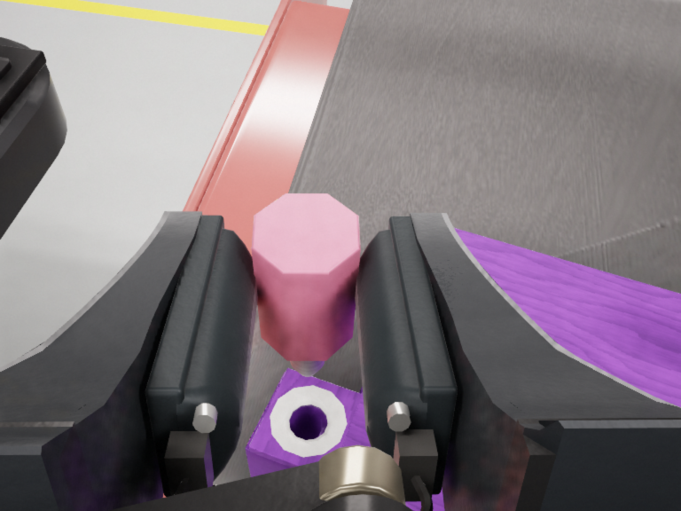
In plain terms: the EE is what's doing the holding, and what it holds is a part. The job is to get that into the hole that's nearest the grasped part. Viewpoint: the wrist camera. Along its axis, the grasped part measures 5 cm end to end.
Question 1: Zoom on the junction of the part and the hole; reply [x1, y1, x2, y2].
[220, 300, 410, 490]
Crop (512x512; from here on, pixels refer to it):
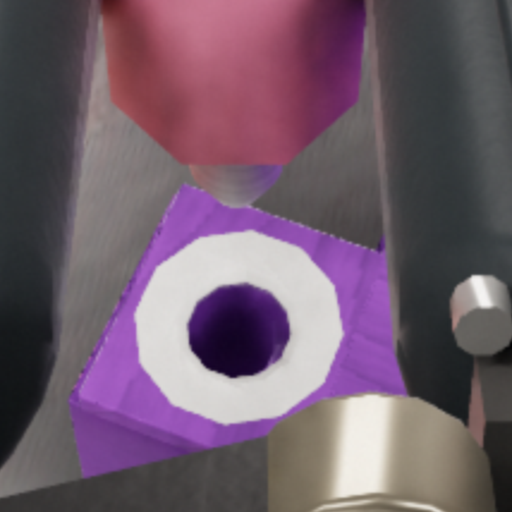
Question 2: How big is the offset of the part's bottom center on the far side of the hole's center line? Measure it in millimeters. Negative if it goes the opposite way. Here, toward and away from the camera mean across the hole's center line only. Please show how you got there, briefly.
Bottom at [236, 187], hole at [238, 323]
Gap along the axis ≈ 18.4 mm
Pushed straight in, it lands at [238, 285]
Its miss has a component of 38.5 px further from the camera
Scale that way ≈ 9.76 px/mm
Offset = 38.5 / 9.76 = 3.9 mm
=> +3.9
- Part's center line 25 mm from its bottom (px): [235, 26]
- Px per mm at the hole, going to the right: 10.7
